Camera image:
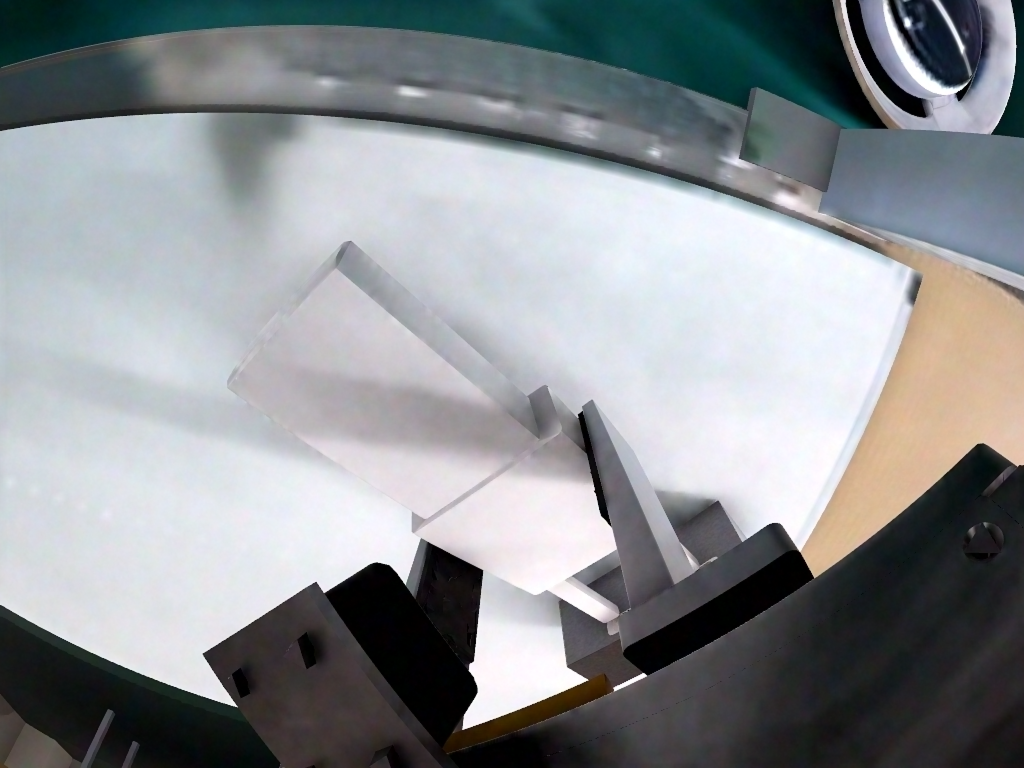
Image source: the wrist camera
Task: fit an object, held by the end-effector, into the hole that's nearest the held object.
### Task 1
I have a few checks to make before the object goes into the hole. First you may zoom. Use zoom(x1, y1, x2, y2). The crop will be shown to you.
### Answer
zoom(220, 160, 820, 760)
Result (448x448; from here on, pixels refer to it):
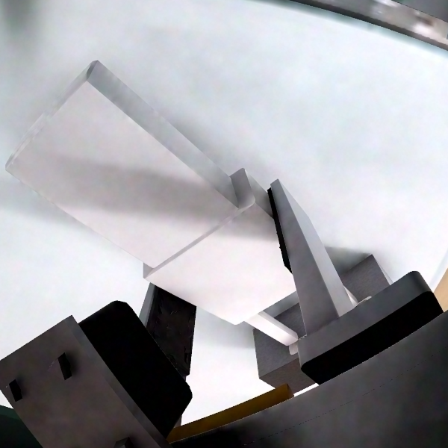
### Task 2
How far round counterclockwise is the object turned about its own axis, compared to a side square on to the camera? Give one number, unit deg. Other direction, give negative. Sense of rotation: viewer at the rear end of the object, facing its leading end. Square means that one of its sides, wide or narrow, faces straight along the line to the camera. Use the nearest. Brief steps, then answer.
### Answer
Across its leading end, its midline runs from [285, 342] to [357, 300]
Square to the camera, that would run from [294, 357] to [345, 287]
So it's rolled about 28° clockwise
Answer: -28
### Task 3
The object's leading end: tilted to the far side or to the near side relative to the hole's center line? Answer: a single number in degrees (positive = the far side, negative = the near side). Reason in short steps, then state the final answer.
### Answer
If it were straight, the object would be seen about 43° from end-on
It's seen about 33° from end-on
Its rear end leans 43 - 33 = 10° to the near side, so its leading end points to the far side
Answer: 10
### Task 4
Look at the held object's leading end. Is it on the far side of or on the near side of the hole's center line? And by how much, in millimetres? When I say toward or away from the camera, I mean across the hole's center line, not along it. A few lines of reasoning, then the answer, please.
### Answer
Leading end at [320, 322], hole at [330, 326]
Gap along the axis ≈ 1.4 mm
Pushed straight in, it lands at [321, 323]
Its miss has a component of 8.4 px to the far side
Scale that way ≈ 1.29 px/mm
Offset = 8.4 / 1.29 = 6.5 mm
Answer: 6.5 mm to the far side
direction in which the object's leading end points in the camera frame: [0.63, 0.59, 0.50]
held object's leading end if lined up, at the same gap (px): [329, 325]
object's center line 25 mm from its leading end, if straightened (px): [296, 301]
